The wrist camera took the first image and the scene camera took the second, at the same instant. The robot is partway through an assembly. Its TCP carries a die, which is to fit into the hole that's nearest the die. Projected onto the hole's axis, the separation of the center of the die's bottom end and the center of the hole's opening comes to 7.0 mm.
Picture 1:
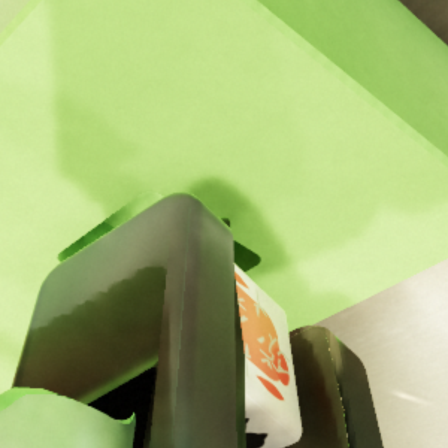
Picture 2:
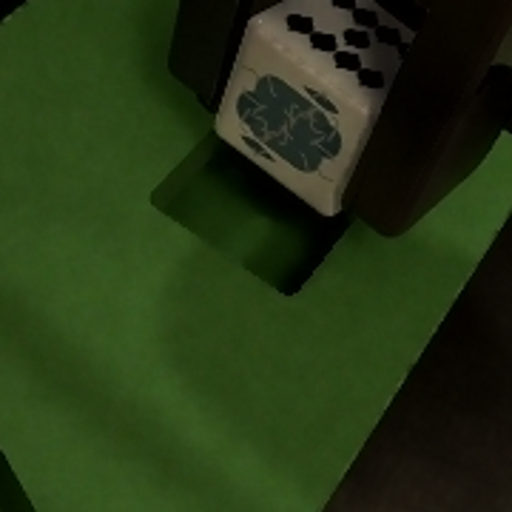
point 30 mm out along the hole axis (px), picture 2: (349, 24)
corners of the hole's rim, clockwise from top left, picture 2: (233, 104), (369, 200), (293, 301), (143, 200)
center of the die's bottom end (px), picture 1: (188, 299)
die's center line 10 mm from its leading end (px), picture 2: (337, 82)
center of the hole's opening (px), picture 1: (157, 259)
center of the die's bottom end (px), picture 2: (310, 149)
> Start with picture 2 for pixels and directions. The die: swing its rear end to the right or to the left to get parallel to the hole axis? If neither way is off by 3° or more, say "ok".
right
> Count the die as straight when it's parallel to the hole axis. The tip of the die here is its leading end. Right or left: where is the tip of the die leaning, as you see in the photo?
right
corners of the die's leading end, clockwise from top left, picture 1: (88, 290), (200, 224), (289, 309), (179, 364)
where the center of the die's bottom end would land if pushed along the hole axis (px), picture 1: (190, 248)
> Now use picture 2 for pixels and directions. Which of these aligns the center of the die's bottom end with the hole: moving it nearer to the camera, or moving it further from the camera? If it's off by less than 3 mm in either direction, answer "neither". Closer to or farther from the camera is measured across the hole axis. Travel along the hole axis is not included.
nearer
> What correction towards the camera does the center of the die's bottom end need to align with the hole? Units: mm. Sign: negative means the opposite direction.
4.1
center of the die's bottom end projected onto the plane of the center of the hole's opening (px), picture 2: (292, 184)
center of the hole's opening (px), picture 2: (262, 200)
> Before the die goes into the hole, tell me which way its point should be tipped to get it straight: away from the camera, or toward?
Away
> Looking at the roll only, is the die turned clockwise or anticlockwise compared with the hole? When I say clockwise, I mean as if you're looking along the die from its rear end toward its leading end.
clockwise
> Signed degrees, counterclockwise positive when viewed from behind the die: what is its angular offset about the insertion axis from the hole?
-9
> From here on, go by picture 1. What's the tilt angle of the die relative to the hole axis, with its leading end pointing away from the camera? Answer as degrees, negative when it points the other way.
9
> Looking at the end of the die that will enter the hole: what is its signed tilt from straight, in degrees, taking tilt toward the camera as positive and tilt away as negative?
-9°
